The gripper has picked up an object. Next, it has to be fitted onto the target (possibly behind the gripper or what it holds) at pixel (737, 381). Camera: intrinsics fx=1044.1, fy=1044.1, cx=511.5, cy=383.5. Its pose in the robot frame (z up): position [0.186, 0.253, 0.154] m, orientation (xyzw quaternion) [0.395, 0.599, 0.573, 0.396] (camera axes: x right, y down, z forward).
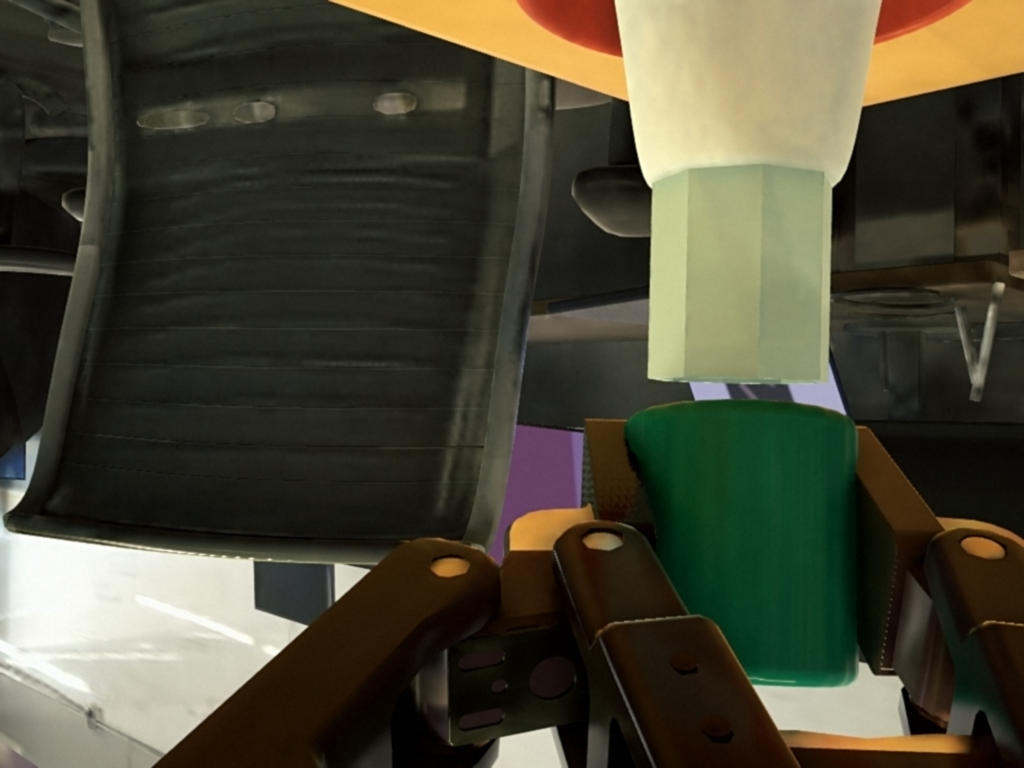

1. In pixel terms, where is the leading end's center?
[738, 420]
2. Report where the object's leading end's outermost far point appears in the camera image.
[738, 440]
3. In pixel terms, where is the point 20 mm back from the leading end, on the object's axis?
[738, 552]
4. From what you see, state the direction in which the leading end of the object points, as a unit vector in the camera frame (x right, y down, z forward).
[0.05, -0.97, 0.22]
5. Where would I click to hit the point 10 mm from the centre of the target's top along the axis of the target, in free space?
[736, 442]
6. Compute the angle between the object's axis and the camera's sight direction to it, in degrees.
79 degrees
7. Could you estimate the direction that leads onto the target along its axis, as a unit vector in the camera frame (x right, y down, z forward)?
[0.02, -1.00, 0.03]
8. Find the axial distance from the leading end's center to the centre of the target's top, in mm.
6.4 mm
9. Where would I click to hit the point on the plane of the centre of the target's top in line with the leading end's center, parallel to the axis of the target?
[738, 378]
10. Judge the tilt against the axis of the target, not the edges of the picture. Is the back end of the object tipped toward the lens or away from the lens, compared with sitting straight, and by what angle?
Toward the lens, 11°
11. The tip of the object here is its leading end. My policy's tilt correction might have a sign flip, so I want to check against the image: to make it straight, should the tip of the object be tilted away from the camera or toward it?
The tip should be tilted toward the camera.
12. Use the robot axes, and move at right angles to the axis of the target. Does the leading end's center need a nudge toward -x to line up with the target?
no
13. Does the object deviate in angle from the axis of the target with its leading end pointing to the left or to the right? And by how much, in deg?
left, 1 degree
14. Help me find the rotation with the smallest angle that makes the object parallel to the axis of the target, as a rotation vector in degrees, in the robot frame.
[-6, 10, 0]
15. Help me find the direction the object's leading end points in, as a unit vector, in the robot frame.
[0.17, 0.10, -0.98]
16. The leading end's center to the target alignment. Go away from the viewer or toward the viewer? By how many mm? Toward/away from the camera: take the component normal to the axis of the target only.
Unclear from this view: somewhere between 6.0 mm toward and 13.0 mm away. A closer look or another angle would help.
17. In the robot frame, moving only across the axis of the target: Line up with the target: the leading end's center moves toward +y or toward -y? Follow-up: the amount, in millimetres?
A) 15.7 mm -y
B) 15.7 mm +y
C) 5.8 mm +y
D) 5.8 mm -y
C
